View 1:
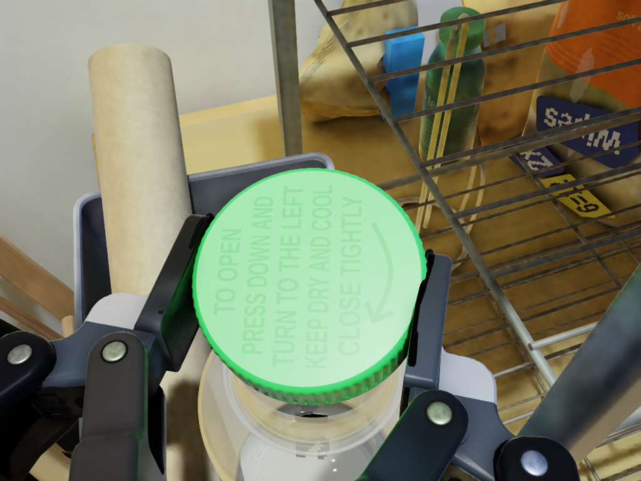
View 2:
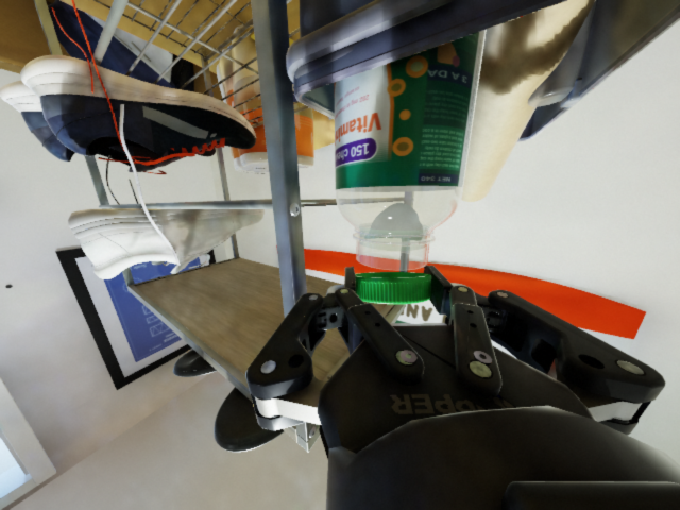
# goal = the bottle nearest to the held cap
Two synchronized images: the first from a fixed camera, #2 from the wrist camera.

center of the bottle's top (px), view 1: [314, 335]
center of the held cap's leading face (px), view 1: [314, 291]
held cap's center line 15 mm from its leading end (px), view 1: [307, 273]
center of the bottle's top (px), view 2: [390, 259]
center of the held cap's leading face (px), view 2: [389, 274]
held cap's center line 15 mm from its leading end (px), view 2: [390, 293]
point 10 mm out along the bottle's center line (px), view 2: [389, 272]
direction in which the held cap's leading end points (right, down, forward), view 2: [-0.02, -1.00, 0.02]
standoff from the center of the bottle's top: 1.40 cm
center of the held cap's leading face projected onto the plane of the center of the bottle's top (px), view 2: [390, 257]
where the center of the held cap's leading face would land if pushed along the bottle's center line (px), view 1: [314, 317]
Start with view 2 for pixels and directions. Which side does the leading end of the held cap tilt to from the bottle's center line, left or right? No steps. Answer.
left
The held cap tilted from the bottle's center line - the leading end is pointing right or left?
left
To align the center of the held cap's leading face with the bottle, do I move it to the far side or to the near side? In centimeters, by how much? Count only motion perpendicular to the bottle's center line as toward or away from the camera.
near side, 0.58 cm
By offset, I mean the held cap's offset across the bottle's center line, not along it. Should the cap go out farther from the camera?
No
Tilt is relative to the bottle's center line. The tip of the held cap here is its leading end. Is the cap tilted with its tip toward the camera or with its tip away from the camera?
It's tilted 16° with its tip away from the camera.
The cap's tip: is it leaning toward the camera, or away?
away
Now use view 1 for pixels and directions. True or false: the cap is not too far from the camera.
False
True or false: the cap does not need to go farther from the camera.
True
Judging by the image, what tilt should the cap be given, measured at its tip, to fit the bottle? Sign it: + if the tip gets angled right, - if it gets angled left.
-5°
